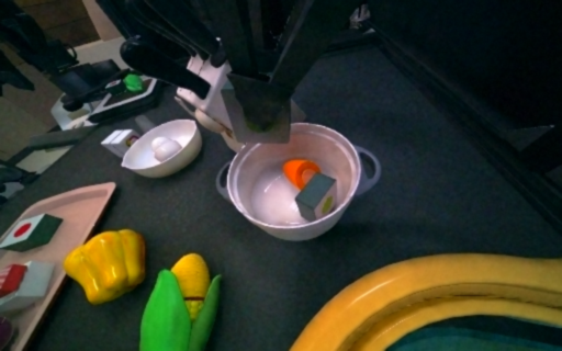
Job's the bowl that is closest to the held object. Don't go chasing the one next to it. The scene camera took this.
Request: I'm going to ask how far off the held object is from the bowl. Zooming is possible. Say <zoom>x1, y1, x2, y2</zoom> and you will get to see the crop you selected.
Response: <zoom>170, 40, 410, 280</zoom>
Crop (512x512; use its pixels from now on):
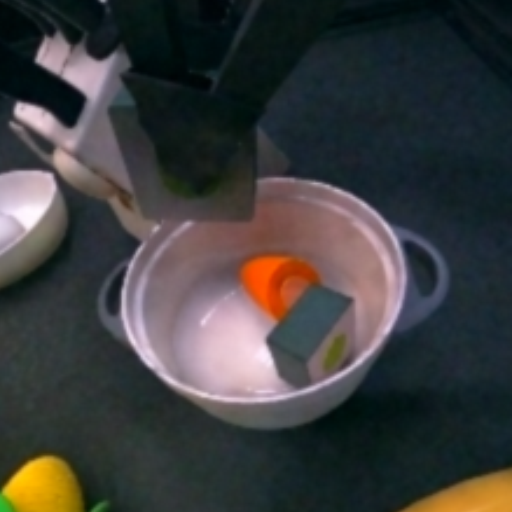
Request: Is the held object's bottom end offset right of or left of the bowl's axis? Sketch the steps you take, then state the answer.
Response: Leading end at (202,201), bowl at (253,265)
Gap along the axis ≈ 35.4 mm
Pushed straight in, it lands at (224,267)
Its miss has a component of 29.1 px left
Scale that way ≈ 2.38 px/mm
Offset = 29.1 / 2.38 = 12.2 mm
Final answer: Left
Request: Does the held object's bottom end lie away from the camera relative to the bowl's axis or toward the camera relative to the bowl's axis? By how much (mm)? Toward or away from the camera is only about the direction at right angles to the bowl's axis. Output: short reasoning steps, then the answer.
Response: Leading end at (202,201), bowl at (253,265)
Gap along the axis ≈ 35.4 mm
Pushed straight in, it lands at (224,267)
Its miss has a component of 5.6 px away from the camera
Scale that way ≈ 1.77 px/mm
Offset = 5.6 / 1.77 = 3.2 mm
Final answer: Away, 3.2 mm
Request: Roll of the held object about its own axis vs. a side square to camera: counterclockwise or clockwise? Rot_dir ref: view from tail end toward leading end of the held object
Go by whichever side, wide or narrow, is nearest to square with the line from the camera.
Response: Clockwise
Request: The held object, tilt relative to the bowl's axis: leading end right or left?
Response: Left
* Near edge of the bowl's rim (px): (294,392)
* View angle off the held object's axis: 53°
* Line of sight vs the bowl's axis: 42°
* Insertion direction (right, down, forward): [0.19, 0.60, 0.78]
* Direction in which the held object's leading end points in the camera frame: [0.05, 0.61, 0.79]
